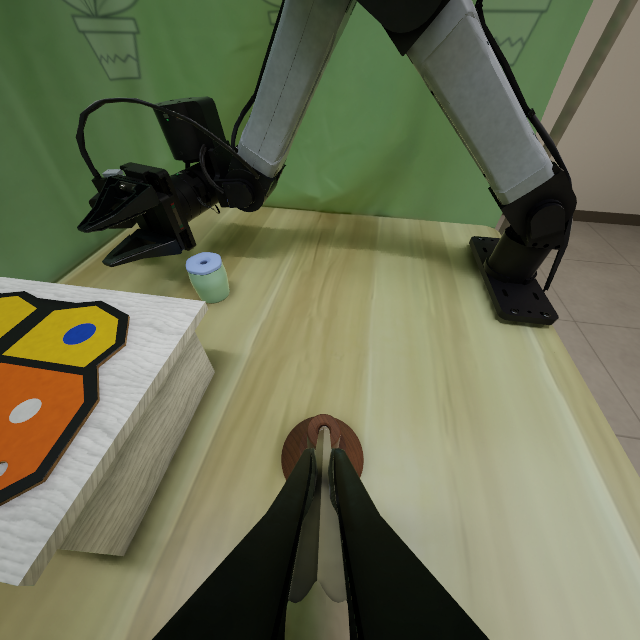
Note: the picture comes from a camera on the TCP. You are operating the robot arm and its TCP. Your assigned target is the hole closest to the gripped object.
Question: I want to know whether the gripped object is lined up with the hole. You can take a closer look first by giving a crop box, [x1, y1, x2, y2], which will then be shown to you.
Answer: [270, 380, 370, 480]
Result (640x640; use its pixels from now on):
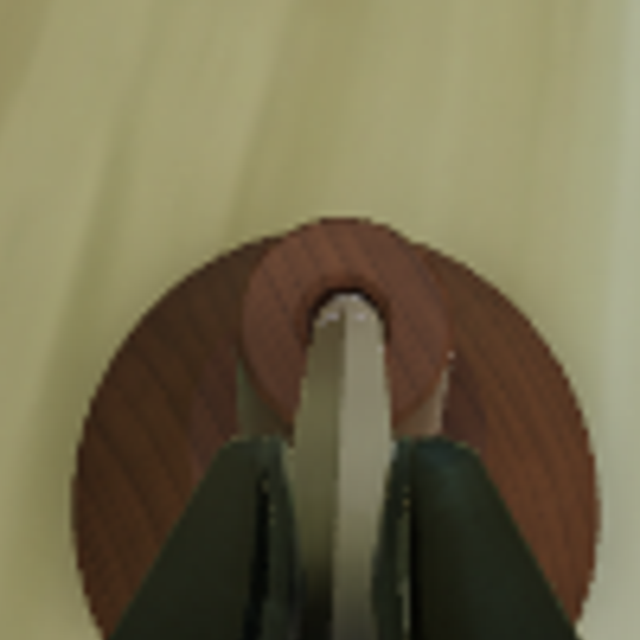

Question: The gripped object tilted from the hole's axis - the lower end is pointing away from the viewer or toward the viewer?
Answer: Away

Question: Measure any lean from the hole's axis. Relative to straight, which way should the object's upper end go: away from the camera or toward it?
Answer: Its upper end should go away from the camera.

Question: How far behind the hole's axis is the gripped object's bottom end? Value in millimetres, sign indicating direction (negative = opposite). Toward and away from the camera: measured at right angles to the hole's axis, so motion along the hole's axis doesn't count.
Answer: -2.9

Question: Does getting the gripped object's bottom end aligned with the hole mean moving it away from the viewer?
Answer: Yes

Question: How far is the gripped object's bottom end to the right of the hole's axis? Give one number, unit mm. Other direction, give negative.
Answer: 0.5

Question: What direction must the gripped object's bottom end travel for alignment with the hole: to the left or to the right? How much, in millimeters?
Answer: Left, 0.5 mm
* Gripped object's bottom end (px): [348, 325]
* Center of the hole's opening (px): [344, 319]
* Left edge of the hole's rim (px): [300, 316]
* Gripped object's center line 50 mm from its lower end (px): [345, 398]
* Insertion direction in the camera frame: [-0.01, 0.69, 0.73]
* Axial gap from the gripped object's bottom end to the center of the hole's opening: 5.6 mm
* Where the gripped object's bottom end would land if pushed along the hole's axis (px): [346, 344]
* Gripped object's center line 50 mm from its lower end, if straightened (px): [359, 116]
